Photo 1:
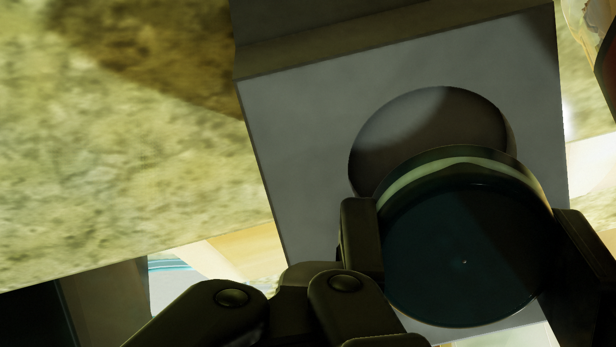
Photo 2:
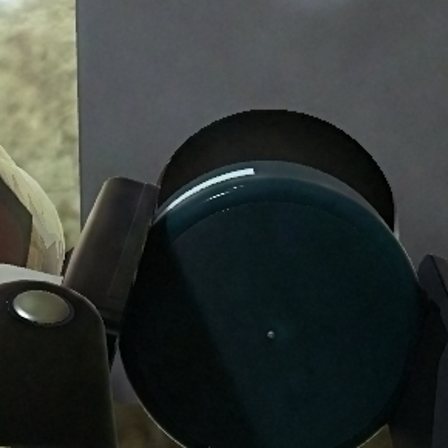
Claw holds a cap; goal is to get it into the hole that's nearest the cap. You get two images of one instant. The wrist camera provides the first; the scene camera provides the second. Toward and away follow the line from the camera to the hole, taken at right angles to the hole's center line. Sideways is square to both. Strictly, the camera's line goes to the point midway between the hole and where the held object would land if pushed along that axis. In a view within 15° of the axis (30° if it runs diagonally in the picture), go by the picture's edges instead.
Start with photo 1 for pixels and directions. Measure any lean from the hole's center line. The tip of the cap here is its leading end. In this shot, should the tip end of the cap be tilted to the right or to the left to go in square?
It should be tilted to the left.
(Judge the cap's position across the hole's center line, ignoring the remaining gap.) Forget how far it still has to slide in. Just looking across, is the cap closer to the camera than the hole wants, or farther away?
closer
